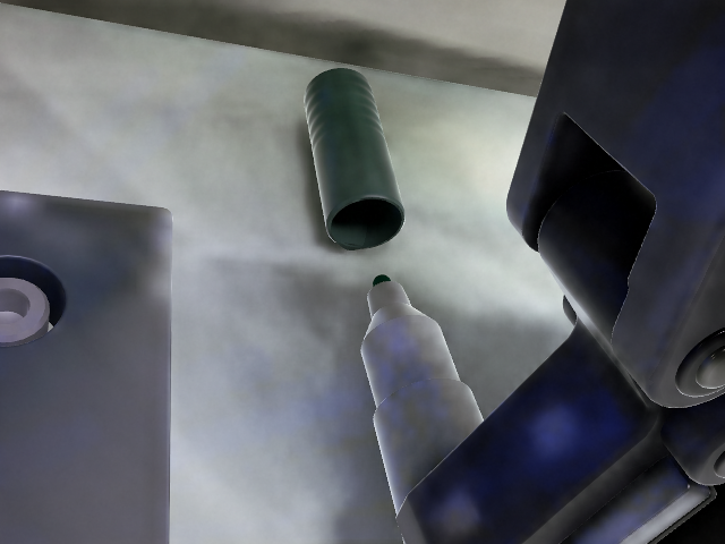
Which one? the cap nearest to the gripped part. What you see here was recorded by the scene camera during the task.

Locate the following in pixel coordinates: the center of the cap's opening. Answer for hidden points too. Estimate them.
(366, 224)

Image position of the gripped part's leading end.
(380, 277)

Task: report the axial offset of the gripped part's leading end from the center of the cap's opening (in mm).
16.8 mm

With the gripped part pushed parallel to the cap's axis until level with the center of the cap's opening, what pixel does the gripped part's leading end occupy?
(365, 213)

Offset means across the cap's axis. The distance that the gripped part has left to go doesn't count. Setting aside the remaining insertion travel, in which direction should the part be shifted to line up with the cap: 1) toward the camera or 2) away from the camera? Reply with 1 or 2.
2

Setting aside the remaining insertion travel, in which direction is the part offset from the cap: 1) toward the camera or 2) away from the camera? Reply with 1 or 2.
1

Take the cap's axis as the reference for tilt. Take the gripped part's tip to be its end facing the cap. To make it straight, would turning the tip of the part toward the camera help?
Yes

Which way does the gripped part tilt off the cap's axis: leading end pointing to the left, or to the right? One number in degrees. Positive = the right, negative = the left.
-4

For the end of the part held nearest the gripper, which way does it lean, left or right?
right
